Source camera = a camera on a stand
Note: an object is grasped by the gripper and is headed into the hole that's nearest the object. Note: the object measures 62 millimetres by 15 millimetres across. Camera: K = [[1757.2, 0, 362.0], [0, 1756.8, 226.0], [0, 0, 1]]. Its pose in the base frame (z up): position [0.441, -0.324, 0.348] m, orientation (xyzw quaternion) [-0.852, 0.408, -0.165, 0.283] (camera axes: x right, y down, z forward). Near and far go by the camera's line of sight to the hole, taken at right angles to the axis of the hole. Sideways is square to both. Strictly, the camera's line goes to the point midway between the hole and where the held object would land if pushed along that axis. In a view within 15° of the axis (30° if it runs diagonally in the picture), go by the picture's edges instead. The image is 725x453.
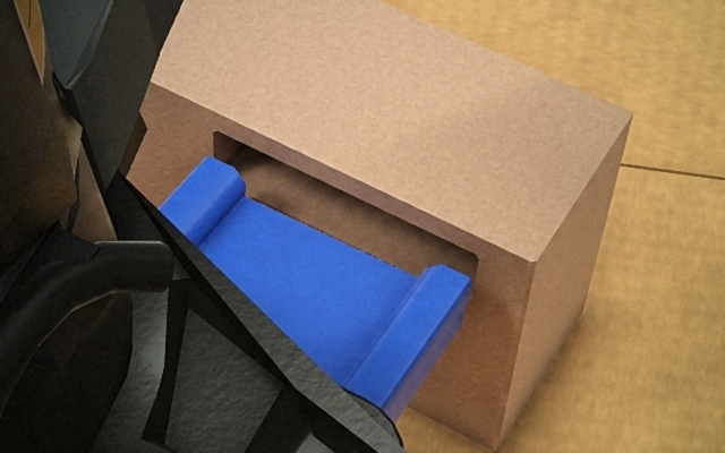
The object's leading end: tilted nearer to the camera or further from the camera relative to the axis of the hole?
Further

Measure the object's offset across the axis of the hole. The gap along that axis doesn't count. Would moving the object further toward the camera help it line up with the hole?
No

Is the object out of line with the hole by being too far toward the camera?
Yes

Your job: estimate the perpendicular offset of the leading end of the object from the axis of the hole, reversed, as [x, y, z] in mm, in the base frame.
[-0.3, 2.3, -1.6]

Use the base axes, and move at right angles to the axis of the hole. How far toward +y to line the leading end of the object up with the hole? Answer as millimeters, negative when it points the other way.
2.3

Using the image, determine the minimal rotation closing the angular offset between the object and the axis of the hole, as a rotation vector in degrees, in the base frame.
[1, -6, -1]

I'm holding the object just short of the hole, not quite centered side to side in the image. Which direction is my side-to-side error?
Rightward.

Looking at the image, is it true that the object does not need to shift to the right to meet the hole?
Yes

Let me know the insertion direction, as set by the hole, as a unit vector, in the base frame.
[0.99, 0.14, 0.00]

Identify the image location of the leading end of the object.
(333, 239)

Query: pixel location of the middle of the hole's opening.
(341, 215)

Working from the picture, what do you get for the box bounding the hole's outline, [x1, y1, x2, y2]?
[212, 128, 479, 303]

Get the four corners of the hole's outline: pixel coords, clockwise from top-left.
(212, 128), (479, 256), (471, 303), (214, 178)

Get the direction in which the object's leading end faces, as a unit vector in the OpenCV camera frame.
[0.47, -0.60, 0.65]

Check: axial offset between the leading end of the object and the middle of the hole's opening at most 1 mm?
No

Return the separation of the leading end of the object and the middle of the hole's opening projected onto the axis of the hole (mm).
7.5

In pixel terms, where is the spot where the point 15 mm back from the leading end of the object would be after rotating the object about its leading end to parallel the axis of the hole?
(295, 289)

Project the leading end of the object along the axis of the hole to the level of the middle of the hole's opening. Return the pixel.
(351, 215)
